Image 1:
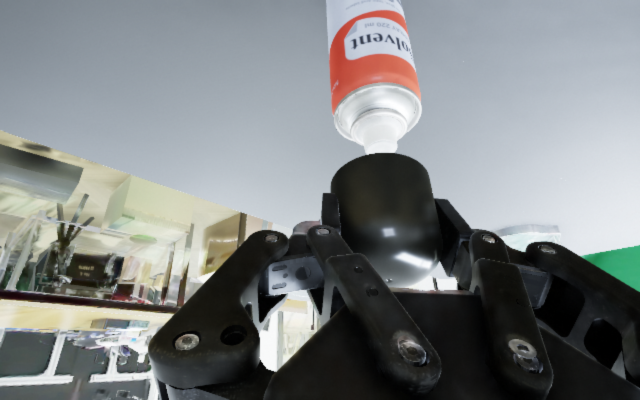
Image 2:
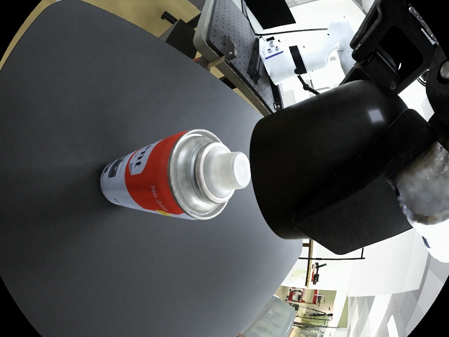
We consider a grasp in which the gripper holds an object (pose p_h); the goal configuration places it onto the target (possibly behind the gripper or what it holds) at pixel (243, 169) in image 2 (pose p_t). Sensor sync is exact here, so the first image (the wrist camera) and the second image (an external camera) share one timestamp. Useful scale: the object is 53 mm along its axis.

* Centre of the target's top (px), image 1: (381, 150)
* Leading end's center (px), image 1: (379, 187)
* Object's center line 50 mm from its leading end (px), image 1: (388, 274)
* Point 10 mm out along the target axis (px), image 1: (383, 165)
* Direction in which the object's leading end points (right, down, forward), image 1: [0.03, -0.79, 0.61]
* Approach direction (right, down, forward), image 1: [-0.03, -0.90, 0.44]
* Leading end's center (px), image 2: (287, 175)
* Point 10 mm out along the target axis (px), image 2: (262, 167)
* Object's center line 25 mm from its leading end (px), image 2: (345, 162)
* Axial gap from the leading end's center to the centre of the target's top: 21 mm
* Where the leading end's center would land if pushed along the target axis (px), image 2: (244, 179)
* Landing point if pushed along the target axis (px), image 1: (375, 154)

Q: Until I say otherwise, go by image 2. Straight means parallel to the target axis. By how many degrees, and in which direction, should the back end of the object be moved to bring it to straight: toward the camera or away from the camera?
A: 10°, away from the camera

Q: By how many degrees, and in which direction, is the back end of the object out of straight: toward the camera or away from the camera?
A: 10°, toward the camera

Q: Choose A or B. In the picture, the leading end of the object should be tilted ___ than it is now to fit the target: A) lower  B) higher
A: B

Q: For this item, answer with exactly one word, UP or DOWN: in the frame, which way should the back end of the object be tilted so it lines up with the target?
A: DOWN
